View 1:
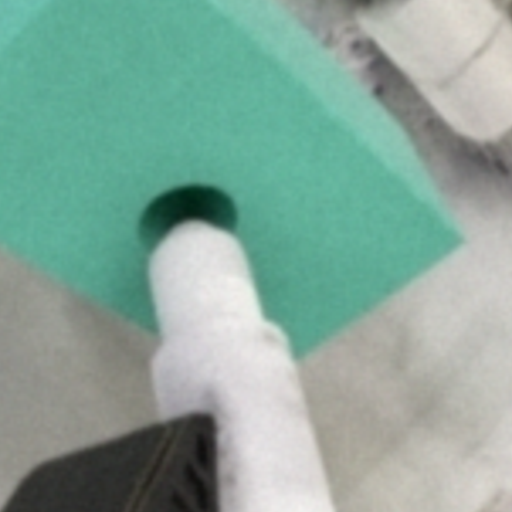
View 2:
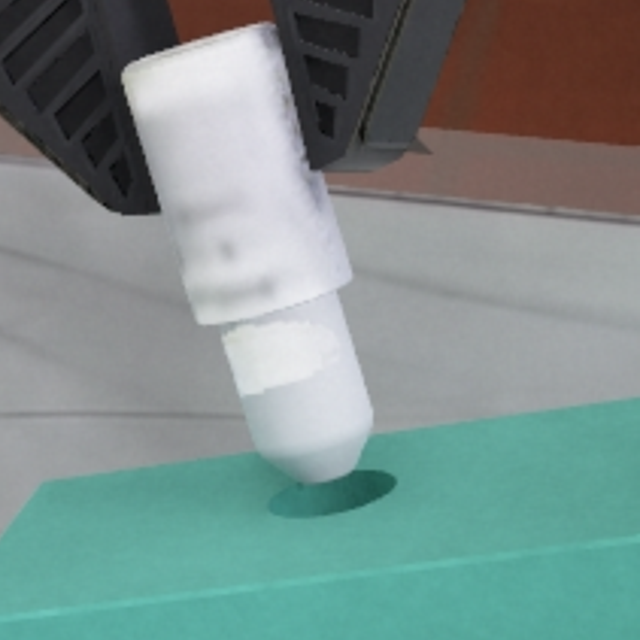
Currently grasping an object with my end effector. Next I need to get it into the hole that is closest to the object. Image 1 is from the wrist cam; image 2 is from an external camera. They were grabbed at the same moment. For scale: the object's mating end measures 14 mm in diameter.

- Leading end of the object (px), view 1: [189, 233]
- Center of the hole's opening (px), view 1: [188, 223]
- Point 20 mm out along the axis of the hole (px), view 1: [217, 323]
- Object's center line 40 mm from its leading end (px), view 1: [249, 480]
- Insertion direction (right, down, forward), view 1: [-0.18, -0.73, 0.66]
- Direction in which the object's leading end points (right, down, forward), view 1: [-0.17, -0.81, 0.55]
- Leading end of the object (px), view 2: [328, 476]
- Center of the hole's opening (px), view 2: [331, 493]
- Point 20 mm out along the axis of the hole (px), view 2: [293, 329]
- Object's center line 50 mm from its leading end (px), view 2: [201, 60]
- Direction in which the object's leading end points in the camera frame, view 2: [0.30, 0.95, 0.08]
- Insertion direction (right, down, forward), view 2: [0.24, 0.95, 0.20]
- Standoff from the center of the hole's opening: 1.9 mm
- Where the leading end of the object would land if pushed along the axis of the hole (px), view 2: [332, 492]
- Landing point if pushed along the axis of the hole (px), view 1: [186, 225]
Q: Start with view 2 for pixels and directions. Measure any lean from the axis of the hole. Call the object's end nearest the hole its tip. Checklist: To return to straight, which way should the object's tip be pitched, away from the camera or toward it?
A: The tip should be pitched 7° away from the camera.
